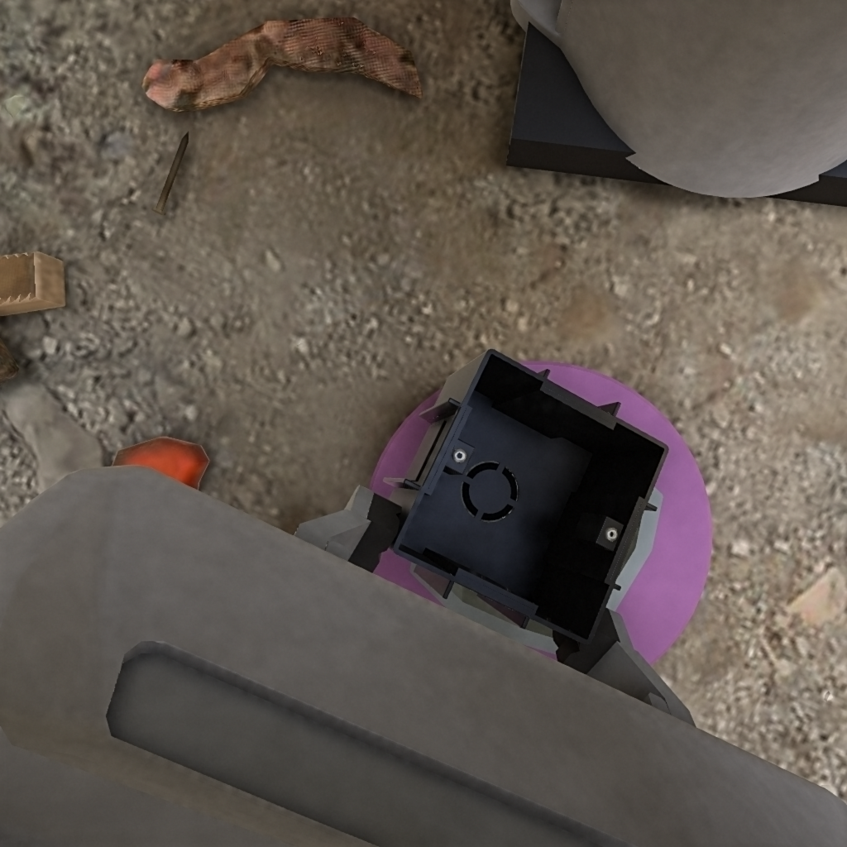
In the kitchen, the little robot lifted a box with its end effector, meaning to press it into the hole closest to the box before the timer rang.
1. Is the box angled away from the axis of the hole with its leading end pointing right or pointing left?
Left
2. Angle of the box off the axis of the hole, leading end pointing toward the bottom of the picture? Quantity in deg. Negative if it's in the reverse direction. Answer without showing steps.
6
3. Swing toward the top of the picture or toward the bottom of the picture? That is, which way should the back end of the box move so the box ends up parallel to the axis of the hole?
Down
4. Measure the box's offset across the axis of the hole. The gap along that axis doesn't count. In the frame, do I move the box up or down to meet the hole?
down
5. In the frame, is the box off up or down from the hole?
up
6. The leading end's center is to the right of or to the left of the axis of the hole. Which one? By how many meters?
0.0195 m left
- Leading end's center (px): (489, 491)
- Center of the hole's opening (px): (534, 534)
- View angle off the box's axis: 18 degrees
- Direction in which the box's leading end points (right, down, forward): [-0.20, 0.09, 0.98]
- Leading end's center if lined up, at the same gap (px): (542, 546)
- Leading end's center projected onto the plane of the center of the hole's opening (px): (486, 484)
